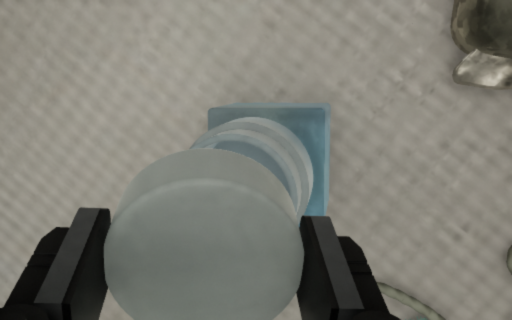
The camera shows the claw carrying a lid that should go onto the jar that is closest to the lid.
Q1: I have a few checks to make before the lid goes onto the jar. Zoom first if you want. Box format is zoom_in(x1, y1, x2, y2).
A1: zoom_in(60, 50, 330, 320)
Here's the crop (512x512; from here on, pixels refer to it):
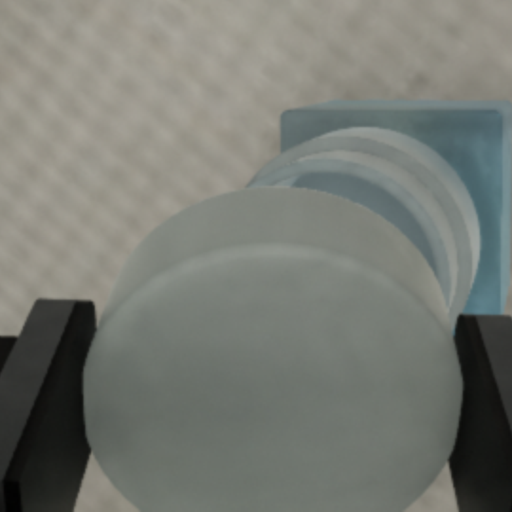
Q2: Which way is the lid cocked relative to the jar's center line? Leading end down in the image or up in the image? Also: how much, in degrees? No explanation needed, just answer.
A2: up, 17°
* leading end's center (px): (278, 337)
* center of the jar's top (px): (326, 281)
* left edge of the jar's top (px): (207, 276)
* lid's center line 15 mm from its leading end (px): (275, 400)
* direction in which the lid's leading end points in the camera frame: [-0.06, -0.44, 0.90]
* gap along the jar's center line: 34.1 mm
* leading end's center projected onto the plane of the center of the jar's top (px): (329, 283)
